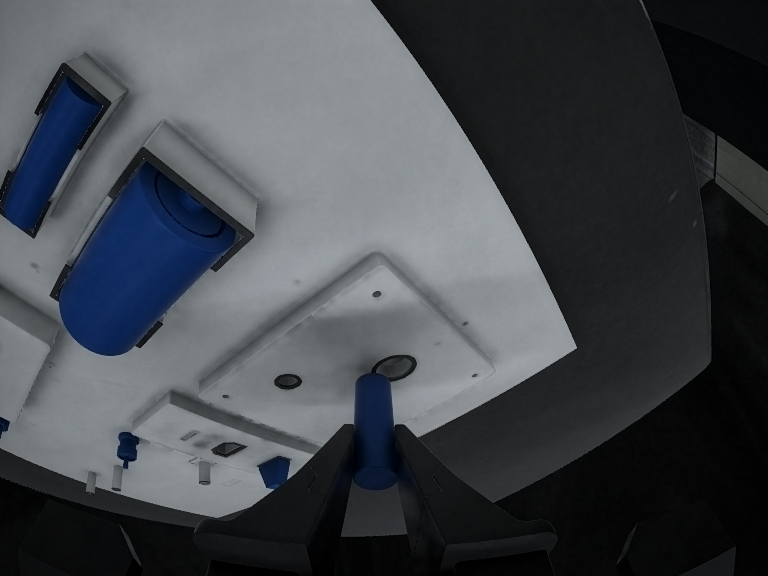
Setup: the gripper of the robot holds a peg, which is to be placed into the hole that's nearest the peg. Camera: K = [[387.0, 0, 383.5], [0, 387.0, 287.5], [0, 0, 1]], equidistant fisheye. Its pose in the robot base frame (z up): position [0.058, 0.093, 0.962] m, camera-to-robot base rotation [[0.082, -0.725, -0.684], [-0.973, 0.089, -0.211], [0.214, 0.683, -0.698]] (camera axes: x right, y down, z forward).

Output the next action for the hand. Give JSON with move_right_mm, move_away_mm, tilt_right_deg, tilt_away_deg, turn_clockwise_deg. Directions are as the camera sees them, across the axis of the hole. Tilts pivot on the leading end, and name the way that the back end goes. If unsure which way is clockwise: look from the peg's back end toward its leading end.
{"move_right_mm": 11.3, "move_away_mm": 4.3, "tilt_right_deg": 8, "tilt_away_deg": 17, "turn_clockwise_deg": 0}
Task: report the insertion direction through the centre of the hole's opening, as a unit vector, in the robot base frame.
[0.00, 0.00, -1.00]
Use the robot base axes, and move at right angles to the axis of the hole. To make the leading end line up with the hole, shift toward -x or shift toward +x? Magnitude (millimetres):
1.8 mm -x
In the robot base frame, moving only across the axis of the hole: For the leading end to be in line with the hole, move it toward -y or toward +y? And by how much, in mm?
11.9 mm -y
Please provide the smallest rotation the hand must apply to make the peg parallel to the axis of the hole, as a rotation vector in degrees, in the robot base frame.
[11, -15, 0]
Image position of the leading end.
(372, 385)
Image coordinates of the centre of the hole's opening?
(394, 368)
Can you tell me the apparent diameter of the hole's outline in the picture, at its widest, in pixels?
37
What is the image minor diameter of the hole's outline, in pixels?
19
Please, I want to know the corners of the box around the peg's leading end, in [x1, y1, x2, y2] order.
[354, 371, 390, 398]
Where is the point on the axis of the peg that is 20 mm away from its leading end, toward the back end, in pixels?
(373, 418)
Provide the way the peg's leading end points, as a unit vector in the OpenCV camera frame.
[-0.04, -0.48, 0.88]
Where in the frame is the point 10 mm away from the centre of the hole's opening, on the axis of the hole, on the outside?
(399, 386)
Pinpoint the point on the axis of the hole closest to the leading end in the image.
(398, 383)
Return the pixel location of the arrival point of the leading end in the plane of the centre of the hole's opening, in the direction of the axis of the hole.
(369, 370)
